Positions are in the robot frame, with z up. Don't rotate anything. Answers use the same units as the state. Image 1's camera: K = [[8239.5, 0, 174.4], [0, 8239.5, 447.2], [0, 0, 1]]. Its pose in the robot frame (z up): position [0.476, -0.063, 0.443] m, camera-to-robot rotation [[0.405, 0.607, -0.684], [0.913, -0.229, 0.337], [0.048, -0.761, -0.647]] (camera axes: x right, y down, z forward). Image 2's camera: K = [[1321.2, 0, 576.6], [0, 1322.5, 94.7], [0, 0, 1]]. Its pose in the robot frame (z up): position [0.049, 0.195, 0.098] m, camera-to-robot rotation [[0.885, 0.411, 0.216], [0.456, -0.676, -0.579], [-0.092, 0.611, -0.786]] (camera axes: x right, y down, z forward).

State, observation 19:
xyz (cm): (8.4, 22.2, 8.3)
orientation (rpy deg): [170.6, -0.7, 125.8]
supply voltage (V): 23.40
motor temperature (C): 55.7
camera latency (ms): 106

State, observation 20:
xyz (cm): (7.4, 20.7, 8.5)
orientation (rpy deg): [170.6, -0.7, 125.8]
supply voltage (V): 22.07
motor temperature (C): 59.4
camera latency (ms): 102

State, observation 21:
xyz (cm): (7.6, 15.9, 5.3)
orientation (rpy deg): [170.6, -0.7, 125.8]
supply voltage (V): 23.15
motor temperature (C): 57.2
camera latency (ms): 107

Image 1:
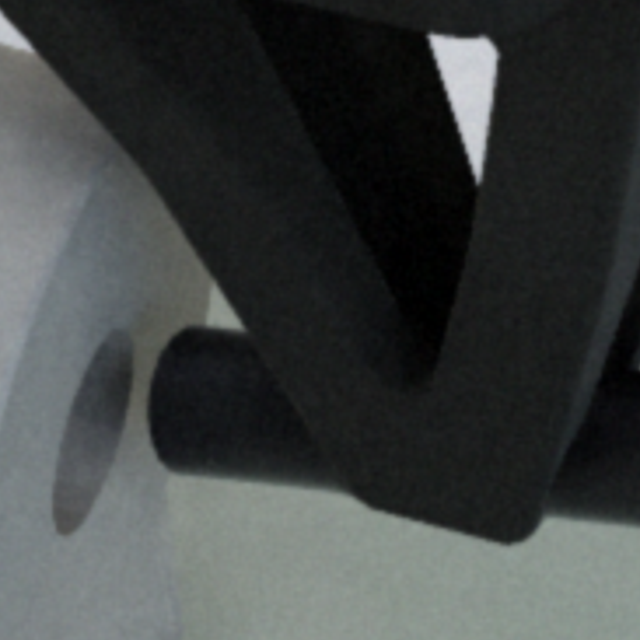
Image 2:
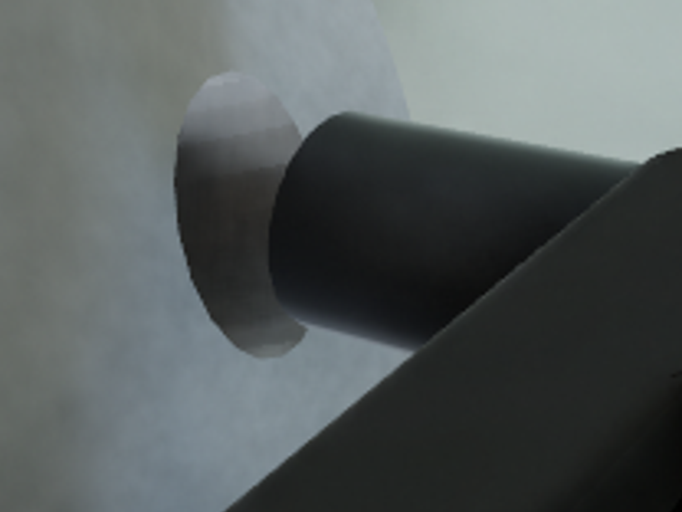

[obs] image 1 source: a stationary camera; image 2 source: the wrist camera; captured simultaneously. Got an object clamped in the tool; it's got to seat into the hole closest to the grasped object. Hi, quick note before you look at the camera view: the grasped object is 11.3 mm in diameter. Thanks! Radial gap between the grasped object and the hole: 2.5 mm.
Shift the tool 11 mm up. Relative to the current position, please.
(0.0, 0.0, 1.1)
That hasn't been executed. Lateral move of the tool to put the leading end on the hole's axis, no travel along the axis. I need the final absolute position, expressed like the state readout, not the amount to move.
(7.7, 15.8, 4.9)
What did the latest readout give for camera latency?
107 ms
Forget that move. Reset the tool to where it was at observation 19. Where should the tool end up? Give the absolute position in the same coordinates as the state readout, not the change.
(8.4, 22.2, 8.3)
